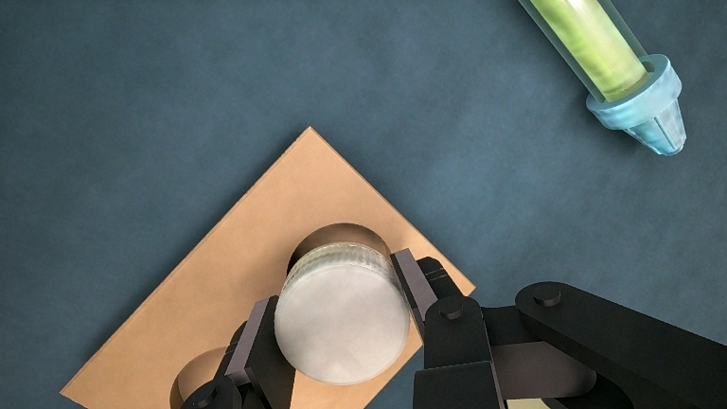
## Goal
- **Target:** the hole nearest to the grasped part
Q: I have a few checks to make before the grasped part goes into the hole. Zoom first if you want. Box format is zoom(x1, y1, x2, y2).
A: zoom(270, 190, 470, 390)
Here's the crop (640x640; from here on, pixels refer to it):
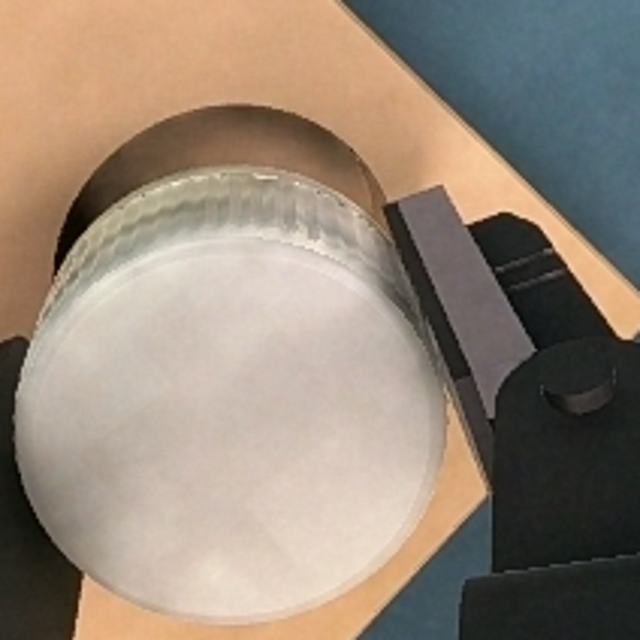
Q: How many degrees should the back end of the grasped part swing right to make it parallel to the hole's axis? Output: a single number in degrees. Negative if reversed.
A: +9
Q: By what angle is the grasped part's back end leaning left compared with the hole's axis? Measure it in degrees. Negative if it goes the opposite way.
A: +9
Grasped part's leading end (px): (234, 346)
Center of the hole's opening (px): (231, 274)
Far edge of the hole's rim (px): (285, 422)
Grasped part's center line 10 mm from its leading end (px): (233, 393)
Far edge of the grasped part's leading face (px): (294, 507)
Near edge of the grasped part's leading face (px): (170, 174)
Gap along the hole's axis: 20 mm
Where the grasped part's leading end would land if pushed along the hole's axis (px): (210, 276)
